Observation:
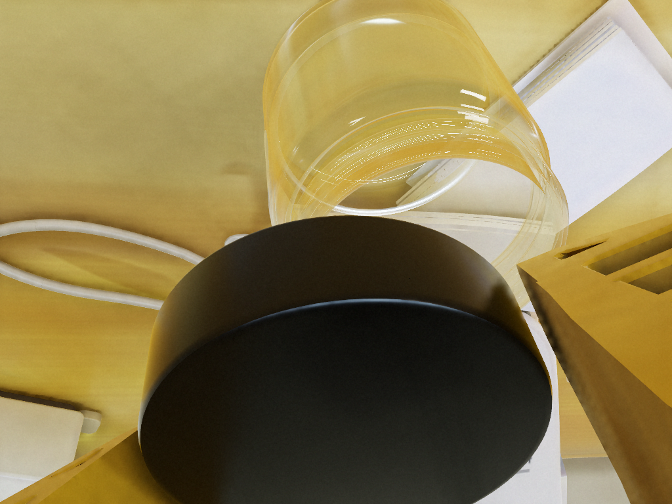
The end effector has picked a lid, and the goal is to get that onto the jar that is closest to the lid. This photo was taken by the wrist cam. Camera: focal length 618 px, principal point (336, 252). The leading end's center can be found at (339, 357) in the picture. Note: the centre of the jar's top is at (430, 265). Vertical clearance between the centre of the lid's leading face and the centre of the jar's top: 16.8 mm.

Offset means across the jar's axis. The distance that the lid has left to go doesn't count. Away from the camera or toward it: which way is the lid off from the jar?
toward
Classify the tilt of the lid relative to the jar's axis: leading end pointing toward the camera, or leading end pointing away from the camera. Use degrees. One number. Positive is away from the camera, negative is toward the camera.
3
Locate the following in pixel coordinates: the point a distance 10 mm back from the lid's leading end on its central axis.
(348, 420)
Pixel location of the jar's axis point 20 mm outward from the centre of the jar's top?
(464, 368)
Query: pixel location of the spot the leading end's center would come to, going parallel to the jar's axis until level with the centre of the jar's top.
(326, 270)
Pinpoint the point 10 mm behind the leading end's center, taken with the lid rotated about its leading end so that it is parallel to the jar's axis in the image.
(349, 422)
